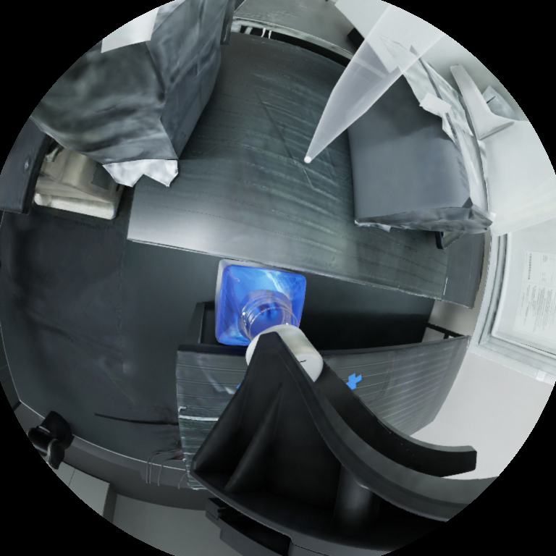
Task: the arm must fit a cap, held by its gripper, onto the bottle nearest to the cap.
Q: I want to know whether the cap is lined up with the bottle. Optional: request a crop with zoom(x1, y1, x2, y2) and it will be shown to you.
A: zoom(200, 270, 320, 390)
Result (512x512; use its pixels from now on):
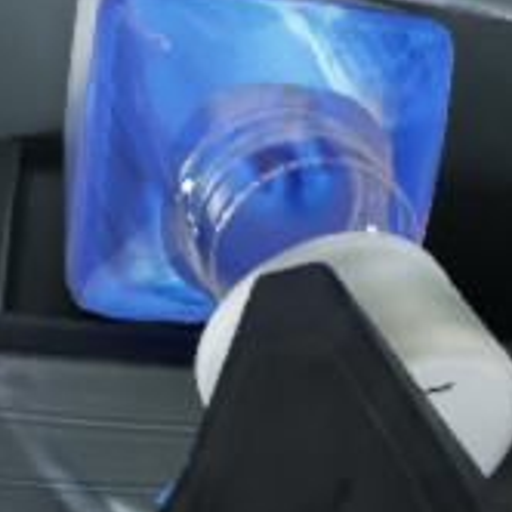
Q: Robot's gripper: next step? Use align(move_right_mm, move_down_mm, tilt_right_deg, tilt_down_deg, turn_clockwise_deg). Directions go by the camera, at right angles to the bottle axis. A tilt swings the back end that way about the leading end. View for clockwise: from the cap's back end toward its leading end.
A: align(0.1, -11.7, -6, -13, 0)
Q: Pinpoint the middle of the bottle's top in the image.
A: (317, 259)
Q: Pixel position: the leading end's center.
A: (326, 342)
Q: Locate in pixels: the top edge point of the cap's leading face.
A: (339, 231)
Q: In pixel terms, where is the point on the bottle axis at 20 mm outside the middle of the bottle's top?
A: (360, 315)
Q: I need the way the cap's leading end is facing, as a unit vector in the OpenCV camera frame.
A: [-0.38, -0.35, 0.85]
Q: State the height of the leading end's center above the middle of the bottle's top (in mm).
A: 5
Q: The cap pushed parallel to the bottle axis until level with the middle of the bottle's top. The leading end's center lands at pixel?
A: (317, 328)
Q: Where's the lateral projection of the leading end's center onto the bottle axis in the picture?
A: (327, 272)
